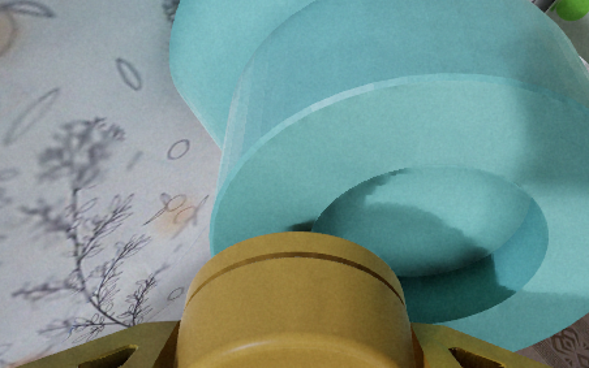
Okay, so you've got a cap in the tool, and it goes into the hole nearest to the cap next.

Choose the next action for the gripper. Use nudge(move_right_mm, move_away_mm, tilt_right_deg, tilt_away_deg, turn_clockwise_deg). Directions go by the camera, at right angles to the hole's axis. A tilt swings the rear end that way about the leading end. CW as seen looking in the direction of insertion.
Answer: nudge(19.0, 1.6, -2, 4, 0)
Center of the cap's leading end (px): (295,309)
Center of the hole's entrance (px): (426,253)
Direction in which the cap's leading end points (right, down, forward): [-0.03, -0.55, 0.83]
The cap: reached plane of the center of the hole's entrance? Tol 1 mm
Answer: No
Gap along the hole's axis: 0.96 cm
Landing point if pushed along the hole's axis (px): (297,253)
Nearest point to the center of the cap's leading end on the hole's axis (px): (435,308)
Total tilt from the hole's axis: 4 degrees
